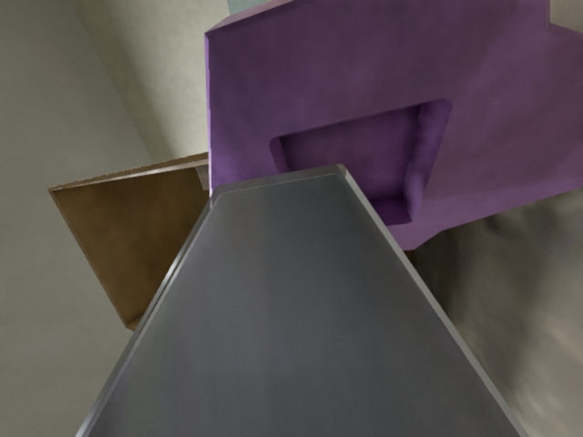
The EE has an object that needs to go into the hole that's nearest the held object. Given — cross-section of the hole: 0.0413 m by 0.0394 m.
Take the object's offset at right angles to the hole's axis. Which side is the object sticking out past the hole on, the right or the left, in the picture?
left
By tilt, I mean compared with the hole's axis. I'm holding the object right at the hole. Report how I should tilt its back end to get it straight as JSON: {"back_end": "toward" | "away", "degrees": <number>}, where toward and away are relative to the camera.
{"back_end": "toward", "degrees": 15}
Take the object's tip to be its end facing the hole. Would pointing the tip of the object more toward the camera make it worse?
Yes
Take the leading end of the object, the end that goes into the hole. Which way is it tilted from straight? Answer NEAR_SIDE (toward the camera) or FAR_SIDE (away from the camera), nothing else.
NEAR_SIDE
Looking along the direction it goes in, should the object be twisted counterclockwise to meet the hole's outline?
Yes.
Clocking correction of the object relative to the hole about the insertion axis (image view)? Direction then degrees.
CCW 3 deg
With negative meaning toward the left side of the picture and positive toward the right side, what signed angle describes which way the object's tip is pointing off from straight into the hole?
-2°
